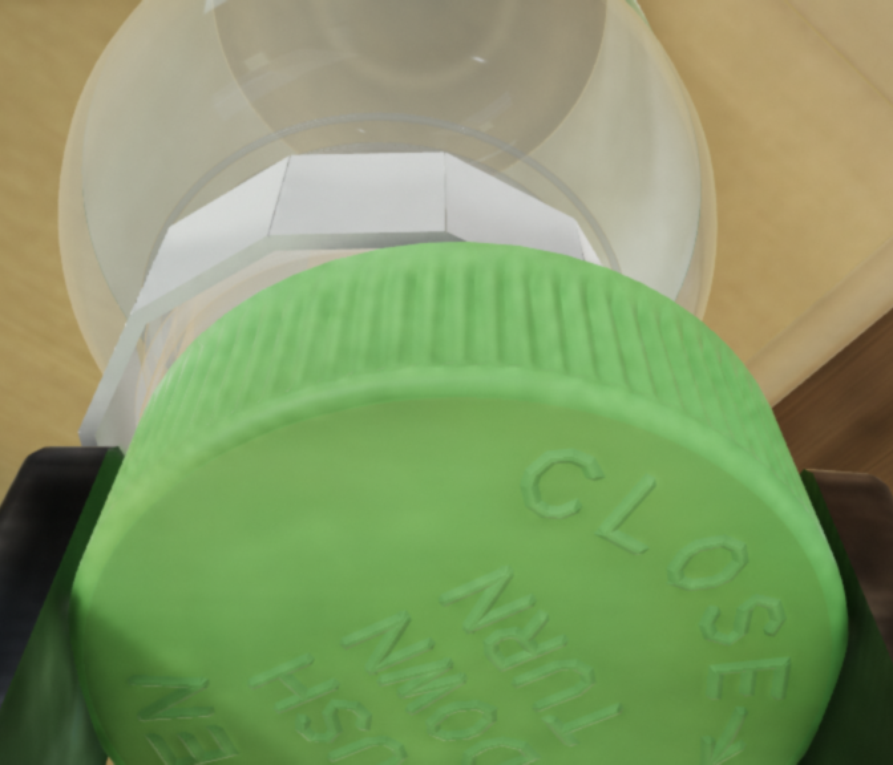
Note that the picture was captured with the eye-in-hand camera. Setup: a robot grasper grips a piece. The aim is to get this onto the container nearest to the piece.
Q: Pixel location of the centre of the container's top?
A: (377, 484)

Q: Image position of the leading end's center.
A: (459, 530)

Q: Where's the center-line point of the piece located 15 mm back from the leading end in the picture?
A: (460, 660)

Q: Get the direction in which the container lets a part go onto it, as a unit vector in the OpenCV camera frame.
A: [-0.03, -0.58, 0.81]

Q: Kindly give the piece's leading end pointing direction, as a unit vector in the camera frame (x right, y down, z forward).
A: [-0.02, -0.57, 0.82]

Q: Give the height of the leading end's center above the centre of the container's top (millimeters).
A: 3.2 mm

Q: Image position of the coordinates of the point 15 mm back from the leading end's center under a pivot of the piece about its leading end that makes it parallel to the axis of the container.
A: (462, 661)

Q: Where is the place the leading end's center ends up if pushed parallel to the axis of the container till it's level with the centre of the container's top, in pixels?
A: (459, 506)

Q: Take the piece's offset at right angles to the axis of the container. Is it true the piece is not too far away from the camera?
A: No

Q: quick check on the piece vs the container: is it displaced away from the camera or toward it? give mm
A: away from the camera, 2.5 mm

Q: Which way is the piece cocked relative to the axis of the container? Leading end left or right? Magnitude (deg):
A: Right, 1°

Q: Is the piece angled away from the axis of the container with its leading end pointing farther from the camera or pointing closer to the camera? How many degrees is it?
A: Farther, 1°

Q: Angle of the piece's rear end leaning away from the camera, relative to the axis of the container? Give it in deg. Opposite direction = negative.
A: -1
